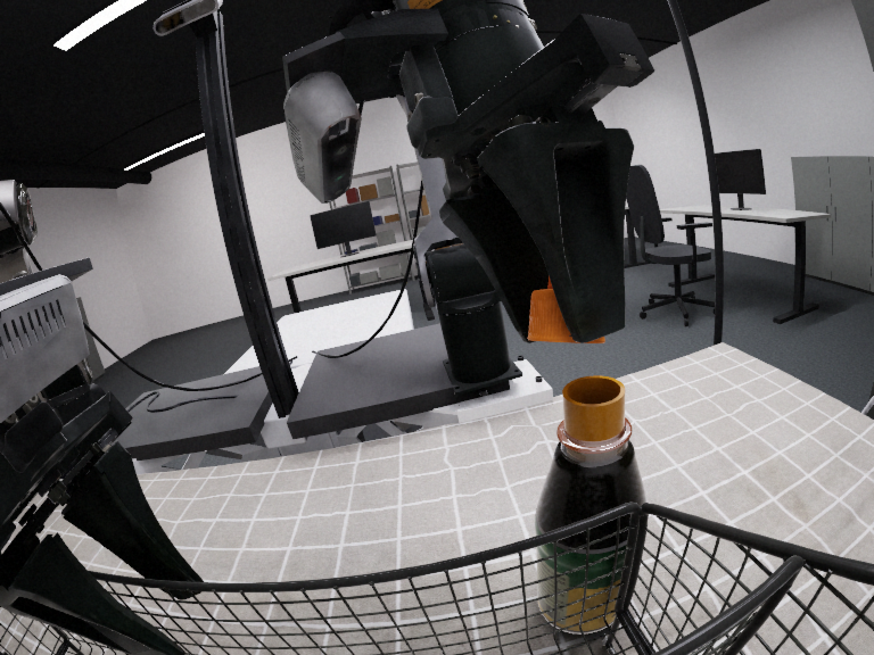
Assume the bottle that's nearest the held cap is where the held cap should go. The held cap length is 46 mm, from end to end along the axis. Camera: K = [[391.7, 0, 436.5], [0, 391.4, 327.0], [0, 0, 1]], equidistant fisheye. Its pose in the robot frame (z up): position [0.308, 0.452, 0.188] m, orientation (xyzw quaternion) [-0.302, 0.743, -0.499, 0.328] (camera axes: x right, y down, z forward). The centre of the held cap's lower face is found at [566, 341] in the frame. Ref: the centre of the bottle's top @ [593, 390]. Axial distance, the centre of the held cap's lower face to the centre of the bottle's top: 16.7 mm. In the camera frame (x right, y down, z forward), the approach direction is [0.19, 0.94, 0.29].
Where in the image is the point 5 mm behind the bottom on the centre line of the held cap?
[566, 329]
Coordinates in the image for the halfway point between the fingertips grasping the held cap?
[569, 334]
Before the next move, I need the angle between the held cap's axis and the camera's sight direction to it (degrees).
89
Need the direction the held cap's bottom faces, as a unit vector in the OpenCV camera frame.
[-0.04, 1.00, 0.00]
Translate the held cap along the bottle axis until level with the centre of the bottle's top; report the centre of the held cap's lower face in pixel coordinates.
[568, 378]
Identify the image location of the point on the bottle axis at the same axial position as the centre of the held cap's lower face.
[592, 350]
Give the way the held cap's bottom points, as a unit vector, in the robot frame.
[-0.10, 0.35, -0.93]
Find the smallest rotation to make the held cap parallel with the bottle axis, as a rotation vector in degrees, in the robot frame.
[-20, -6, 0]
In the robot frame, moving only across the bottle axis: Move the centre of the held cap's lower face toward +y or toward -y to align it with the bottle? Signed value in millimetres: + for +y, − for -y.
3.7
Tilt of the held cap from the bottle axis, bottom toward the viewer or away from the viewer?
Toward
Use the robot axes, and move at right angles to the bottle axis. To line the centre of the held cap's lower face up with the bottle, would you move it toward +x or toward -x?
-x
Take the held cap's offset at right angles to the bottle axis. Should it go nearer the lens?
Yes
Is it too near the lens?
No
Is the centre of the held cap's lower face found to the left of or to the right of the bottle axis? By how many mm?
10.1 mm left
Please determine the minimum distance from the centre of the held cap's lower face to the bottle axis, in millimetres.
15.2
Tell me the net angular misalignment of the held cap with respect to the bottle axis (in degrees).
21
